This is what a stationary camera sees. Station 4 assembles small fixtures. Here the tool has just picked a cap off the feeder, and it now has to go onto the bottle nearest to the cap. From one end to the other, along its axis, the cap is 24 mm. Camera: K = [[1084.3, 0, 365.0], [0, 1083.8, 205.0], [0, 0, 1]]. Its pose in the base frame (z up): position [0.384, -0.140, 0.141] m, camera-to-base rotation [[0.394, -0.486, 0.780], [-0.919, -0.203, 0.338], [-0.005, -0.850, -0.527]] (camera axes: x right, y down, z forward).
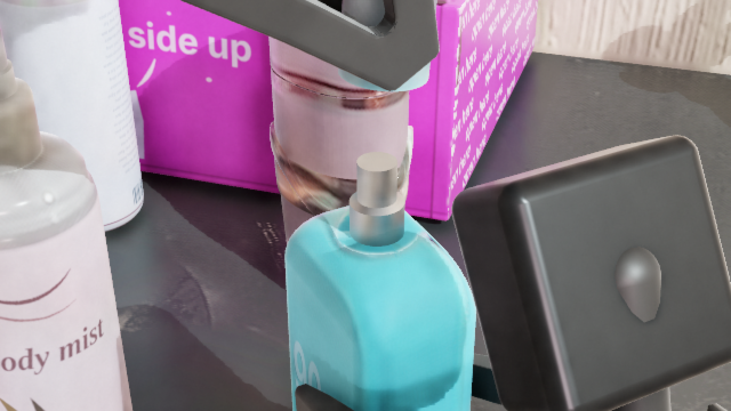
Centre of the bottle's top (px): (377, 161)
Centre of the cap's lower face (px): (383, 73)
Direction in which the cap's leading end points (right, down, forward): [-0.07, 0.87, 0.49]
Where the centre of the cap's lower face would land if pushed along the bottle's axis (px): (382, 163)
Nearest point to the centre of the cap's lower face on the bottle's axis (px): (377, 71)

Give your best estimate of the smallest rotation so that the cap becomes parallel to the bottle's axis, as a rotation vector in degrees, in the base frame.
[-3, -4, 0]

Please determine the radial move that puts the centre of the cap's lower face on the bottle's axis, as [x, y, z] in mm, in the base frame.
[0.5, 1.7, 0.0]

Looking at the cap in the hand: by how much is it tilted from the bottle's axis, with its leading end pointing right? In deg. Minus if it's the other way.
-4.5

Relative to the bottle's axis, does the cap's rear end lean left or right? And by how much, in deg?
Right, 4.5°

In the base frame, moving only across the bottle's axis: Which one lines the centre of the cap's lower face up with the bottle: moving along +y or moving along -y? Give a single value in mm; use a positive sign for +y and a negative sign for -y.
1.7

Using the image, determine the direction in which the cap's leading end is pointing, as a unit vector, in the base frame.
[-0.07, 0.06, -1.00]

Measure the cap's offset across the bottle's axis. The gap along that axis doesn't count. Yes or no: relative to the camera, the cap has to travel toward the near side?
No

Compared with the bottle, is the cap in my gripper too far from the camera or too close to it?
It's too close to the camera.

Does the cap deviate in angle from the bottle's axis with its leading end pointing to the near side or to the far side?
Near side

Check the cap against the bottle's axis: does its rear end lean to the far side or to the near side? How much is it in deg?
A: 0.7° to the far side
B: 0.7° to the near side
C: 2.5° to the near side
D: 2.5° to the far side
D
